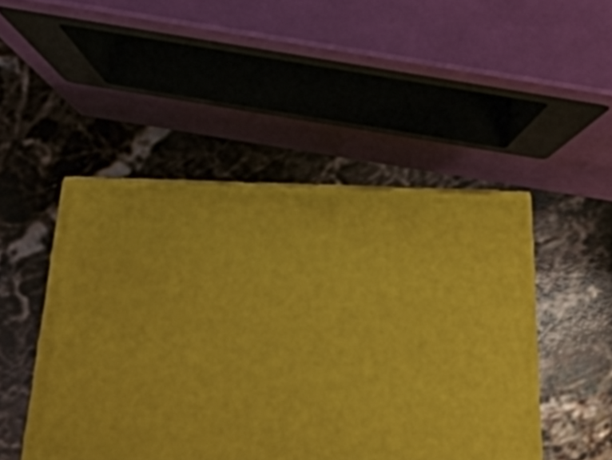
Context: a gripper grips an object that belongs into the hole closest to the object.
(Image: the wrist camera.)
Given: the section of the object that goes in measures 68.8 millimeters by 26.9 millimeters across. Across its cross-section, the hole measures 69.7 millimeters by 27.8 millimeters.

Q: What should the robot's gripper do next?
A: Tilt the object's rear end 7 degrees left, pivoting on its leading end. Shift the object 2.5 mm left and 9.2 mm closer to the camera. Then guide it straight in.
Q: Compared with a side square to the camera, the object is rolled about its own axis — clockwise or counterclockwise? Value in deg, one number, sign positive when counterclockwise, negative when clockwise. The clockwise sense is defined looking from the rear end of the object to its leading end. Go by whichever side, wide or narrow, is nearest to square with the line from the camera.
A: 2
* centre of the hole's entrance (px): (305, 92)
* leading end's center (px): (302, 198)
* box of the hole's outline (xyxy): [56, 23, 549, 148]
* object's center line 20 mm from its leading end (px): (295, 327)
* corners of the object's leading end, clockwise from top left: (59, 172), (534, 189), (496, 218), (107, 205)
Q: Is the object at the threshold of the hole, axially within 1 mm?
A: no
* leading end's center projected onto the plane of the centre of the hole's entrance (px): (317, 110)
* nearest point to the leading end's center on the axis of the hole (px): (288, 185)
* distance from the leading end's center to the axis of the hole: 9.5 mm
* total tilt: 7 degrees
